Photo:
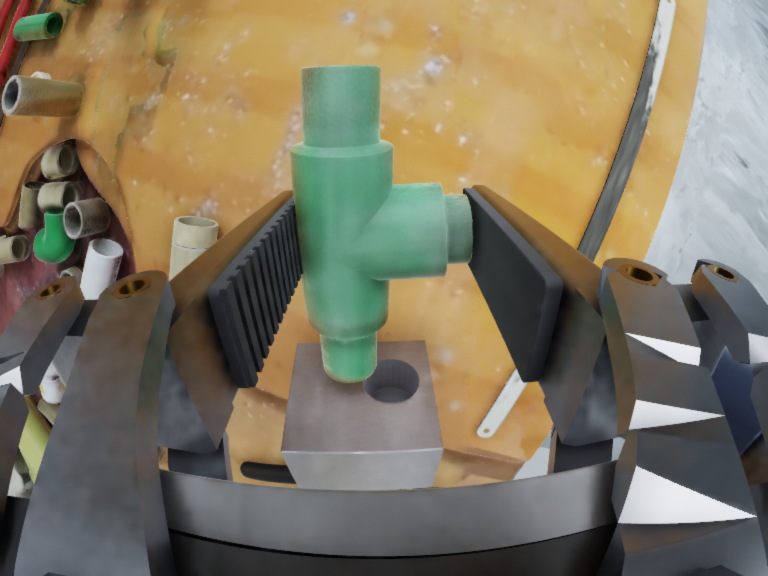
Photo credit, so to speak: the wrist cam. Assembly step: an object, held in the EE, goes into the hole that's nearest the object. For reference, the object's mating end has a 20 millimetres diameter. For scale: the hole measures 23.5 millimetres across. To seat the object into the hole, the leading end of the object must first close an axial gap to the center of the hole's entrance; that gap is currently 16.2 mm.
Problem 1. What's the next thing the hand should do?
Swing the object's back end 4° towards the camera, pivoting on its leading end. Move the object 16 mm right and 4 mm away from the camera. Then push it straight in.

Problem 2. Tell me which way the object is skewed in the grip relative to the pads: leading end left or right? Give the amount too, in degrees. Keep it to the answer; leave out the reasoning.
2° left

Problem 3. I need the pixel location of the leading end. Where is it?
(350, 364)

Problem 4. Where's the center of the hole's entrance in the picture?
(391, 380)

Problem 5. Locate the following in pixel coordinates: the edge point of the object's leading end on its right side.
(376, 363)

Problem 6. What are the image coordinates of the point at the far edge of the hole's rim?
(389, 358)

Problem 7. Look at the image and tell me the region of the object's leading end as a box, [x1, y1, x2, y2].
[323, 346, 376, 384]

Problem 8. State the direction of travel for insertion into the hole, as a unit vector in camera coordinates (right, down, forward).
[-0.01, 0.79, 0.61]

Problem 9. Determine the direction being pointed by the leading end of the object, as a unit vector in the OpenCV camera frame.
[-0.01, 0.83, 0.56]

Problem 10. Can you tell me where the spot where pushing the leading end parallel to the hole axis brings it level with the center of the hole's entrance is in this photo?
(352, 389)
